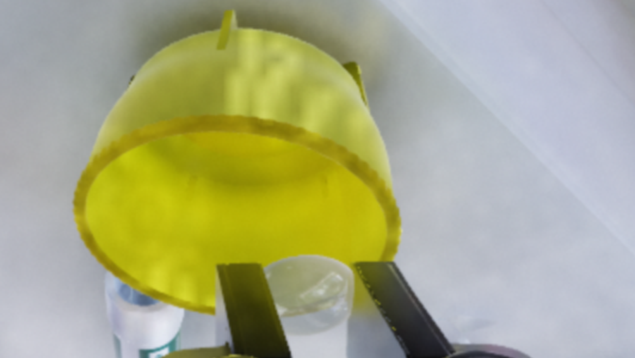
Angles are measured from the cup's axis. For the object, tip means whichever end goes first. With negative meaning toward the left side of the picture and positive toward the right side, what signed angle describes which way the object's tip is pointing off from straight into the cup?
-10°
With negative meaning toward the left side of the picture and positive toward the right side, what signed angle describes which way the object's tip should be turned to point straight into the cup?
+10°
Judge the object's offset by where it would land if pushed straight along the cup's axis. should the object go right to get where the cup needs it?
no
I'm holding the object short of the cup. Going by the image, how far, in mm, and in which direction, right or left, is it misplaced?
12.5 mm, right
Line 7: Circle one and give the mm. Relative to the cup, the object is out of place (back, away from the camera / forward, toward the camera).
Forward, toward the camera, 2.6 mm
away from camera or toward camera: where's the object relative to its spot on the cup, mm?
toward camera, 2.6 mm
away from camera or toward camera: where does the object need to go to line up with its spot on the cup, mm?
away from camera, 2.6 mm
